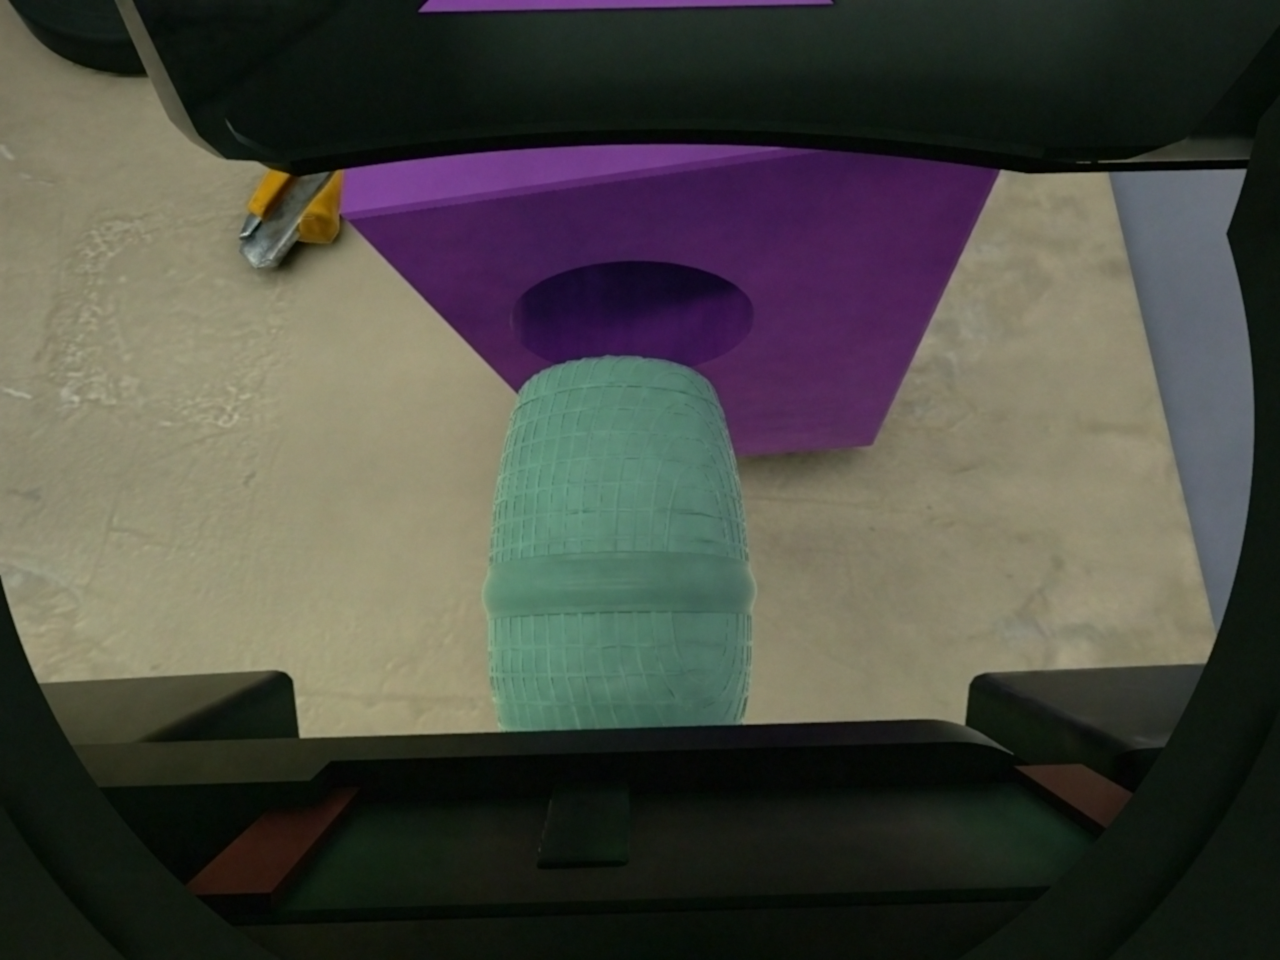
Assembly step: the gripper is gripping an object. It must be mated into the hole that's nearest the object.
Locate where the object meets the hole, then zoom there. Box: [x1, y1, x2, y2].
[220, 140, 970, 890]
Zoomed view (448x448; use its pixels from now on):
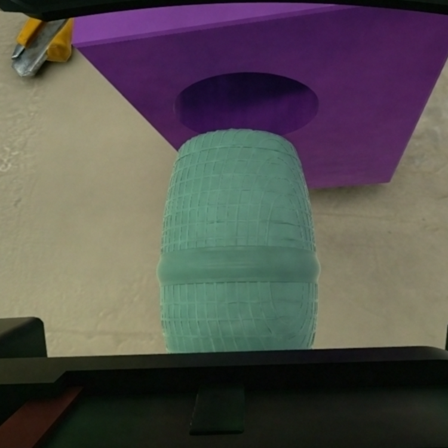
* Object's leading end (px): (237, 147)
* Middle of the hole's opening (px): (246, 111)
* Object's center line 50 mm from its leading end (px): (239, 315)
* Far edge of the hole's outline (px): (246, 140)
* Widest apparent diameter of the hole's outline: 146 px
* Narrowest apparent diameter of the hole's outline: 68 px
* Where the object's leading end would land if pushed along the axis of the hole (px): (236, 102)
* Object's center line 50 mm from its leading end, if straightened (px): (240, 315)
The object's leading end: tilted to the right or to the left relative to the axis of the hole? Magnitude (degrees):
0°
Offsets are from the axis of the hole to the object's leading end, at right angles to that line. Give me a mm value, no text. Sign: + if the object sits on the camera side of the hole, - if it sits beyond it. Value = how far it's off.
6
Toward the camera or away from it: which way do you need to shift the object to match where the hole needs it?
Away
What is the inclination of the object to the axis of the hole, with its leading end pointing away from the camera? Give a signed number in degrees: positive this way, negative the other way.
-1
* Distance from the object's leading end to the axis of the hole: 7 mm
